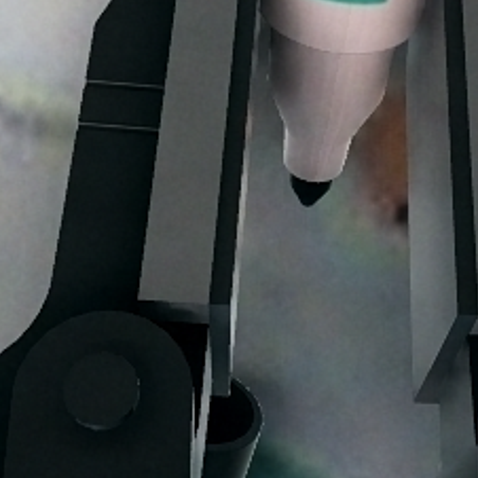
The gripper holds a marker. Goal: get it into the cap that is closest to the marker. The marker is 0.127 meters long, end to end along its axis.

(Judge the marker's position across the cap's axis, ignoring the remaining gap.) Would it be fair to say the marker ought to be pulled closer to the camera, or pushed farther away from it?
pulled

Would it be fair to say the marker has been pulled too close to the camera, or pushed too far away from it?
pushed

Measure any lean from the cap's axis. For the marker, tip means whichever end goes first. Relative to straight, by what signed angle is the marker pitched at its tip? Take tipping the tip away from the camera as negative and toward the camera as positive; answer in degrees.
-15°

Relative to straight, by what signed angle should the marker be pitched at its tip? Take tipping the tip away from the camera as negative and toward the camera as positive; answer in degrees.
+15°

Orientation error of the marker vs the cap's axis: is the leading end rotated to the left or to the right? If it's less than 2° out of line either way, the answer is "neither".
right

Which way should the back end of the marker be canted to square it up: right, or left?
It should be canted right.

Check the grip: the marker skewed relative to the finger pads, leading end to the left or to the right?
left

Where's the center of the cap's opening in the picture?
[202, 405]

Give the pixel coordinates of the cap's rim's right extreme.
[253, 421]

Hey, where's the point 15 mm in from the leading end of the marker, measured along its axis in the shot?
[324, 96]

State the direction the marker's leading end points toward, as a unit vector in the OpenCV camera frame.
[-0.13, 0.74, 0.66]

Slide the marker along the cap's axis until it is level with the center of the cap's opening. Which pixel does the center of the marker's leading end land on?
[242, 402]
